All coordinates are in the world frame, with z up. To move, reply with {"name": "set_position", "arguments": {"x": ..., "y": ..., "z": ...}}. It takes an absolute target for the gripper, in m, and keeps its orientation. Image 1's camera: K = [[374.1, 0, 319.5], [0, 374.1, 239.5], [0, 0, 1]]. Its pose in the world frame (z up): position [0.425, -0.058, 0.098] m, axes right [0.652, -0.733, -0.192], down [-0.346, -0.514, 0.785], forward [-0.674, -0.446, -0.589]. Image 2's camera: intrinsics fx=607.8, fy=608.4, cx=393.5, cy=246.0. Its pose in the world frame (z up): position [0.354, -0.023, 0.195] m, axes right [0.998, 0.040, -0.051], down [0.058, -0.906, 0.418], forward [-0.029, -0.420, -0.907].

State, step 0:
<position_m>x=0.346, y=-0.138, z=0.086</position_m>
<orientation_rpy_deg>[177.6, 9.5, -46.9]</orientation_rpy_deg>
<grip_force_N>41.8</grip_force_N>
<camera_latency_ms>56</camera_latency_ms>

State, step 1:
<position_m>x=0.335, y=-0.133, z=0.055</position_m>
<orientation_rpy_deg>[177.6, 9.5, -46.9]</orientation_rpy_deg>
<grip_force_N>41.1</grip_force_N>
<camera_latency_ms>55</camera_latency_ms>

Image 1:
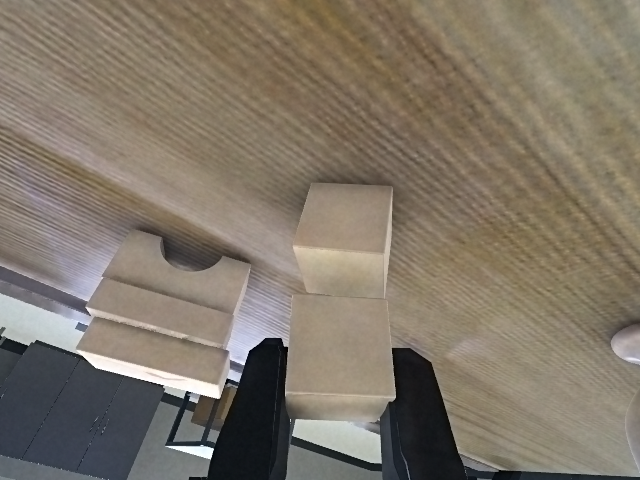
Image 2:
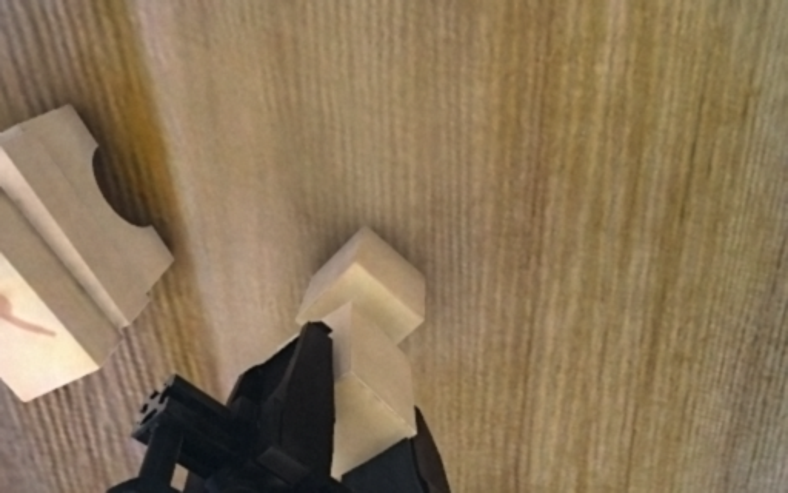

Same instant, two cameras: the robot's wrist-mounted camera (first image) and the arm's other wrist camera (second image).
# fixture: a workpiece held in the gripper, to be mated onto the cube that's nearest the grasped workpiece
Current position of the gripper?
x=0.335, y=-0.133, z=0.055

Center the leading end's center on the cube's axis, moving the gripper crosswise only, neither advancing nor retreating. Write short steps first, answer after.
Now at x=0.335, y=-0.133, z=0.055
Move by x=0.003, y=0.004, z=0.000
x: 0.335 + 0.003 = 0.338
y: -0.133 + 0.004 = -0.129
z: 0.055 + 0.000 = 0.055
So: {"name": "set_position", "arguments": {"x": 0.338, "y": -0.129, "z": 0.055}}
